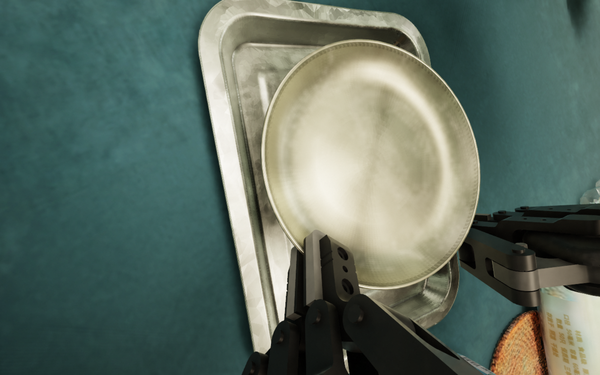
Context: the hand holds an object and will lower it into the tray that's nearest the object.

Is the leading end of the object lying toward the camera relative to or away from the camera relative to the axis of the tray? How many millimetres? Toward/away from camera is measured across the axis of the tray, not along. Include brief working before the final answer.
Leading end at [371, 164], tray at [356, 184]
Gap along the axis ≈ 30.6 mm
Pushed straight in, it lands at [342, 168]
Its miss has a component of 12.1 px toward the camera
Scale that way ≈ 1.18 px/mm
Offset = 12.1 / 1.18 = 10.3 mm
Final answer: toward, 10.3 mm
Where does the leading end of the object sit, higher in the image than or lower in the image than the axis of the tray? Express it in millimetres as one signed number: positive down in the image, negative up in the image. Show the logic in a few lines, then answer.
Leading end at [371, 164], tray at [356, 184]
Gap along the axis ≈ 30.6 mm
Pushed straight in, it lands at [342, 168]
Its miss has a component of 17.4 px up in the image
Scale that way ≈ 1.41 px/mm
Offset = 17.4 / 1.41 = 12.3 mm
Final answer: -12.3
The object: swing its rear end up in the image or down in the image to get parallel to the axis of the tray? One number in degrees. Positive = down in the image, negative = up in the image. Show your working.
Leading end at [371, 164]
10 mm back along its center line: [381, 160]
If it were straight, that would be at [382, 162]
The difference has a component of 1.7 px up in the image
At about 1.78 px/mm, that's 1.7 / 1.78 = 1.0 mm
Its rear end leans asin(1.0 / 10) = 6° that way, so its leading end points down in the image
Final answer: 6
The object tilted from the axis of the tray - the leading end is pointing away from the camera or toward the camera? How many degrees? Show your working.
Leading end at [371, 164]
10 mm back along its center line: [381, 160]
If it were straight, that would be at [382, 162]
The difference has a component of 1.5 px toward the camera
At about 1.39 px/mm, that's 1.5 / 1.39 = 1.1 mm
Its rear end leans asin(1.1 / 10) = 6° that way, so its leading end points away from the camera
Final answer: away, 6°
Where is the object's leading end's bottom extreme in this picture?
[384, 250]
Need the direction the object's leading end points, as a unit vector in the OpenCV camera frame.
[-0.30, 0.11, 0.95]
